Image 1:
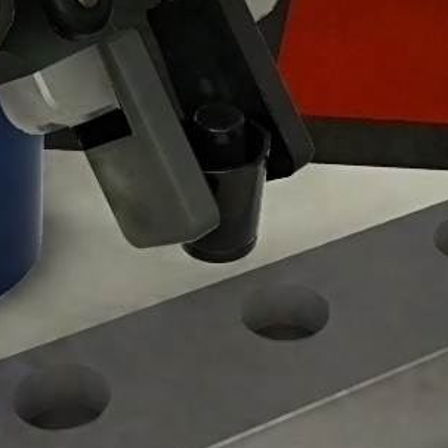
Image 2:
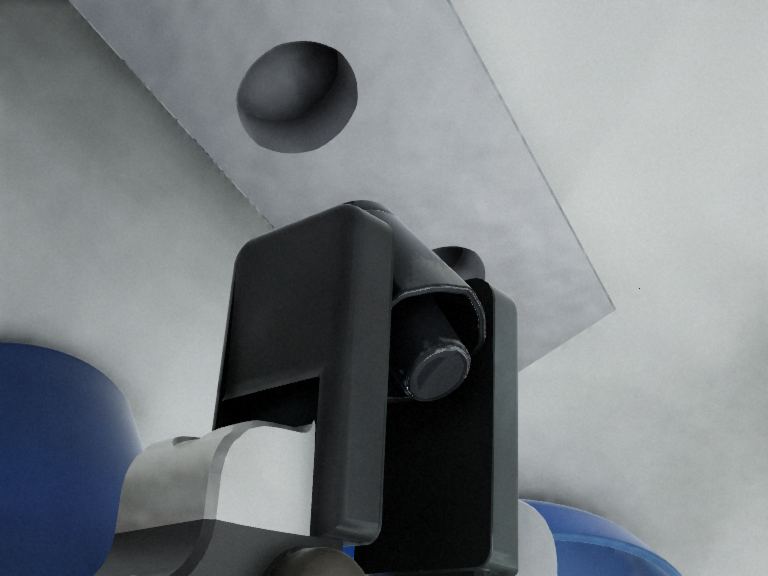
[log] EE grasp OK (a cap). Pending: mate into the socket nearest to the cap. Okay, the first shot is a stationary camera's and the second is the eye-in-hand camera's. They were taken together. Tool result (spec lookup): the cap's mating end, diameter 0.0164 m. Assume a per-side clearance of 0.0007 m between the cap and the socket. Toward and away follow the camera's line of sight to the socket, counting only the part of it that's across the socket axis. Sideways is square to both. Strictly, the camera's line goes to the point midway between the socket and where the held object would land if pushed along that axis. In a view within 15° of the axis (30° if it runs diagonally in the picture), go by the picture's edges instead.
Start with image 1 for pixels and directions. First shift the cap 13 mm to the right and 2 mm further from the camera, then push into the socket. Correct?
No. Tilt the cap's back end 5° further from the camera, pivoting on its leading end. Then make that move, and push it straight in.
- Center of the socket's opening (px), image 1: (284, 311)
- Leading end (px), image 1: (217, 238)
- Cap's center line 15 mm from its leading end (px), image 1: (218, 175)
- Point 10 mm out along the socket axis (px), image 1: (285, 270)
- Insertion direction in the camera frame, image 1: [-0.01, 0.82, 0.58]
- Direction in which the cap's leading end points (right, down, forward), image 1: [-0.04, 0.76, 0.64]
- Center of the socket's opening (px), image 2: (298, 99)
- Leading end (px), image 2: (350, 244)
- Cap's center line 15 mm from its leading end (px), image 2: (393, 309)
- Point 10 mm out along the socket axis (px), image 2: (316, 133)
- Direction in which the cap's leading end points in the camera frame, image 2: [-0.39, -0.58, 0.72]
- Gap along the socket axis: 19 mm
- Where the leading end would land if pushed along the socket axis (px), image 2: (314, 172)
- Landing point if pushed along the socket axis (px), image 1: (219, 318)
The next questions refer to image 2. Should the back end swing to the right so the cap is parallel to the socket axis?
No
